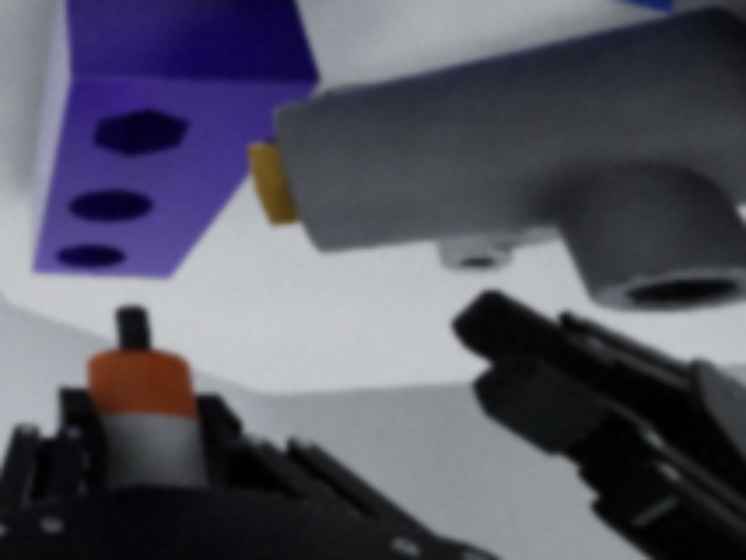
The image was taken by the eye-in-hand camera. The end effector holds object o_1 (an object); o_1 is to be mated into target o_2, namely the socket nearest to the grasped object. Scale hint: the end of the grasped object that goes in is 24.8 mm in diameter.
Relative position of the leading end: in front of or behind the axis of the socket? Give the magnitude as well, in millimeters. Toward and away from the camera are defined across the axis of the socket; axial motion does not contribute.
Unclear from this view: probably between 13.0 mm in front and 0.0 mm. I'd look again from closer, or from another side.
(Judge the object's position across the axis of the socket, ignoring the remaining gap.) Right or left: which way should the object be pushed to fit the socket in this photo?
It should be pushed to the left.
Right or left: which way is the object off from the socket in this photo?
It's off to the right.
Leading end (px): [131, 308]
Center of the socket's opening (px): [110, 206]
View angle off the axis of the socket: 68°
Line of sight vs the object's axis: 75°
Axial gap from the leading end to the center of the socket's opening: 31.8 mm
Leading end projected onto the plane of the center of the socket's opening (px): [120, 202]
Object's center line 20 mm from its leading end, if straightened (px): [139, 387]
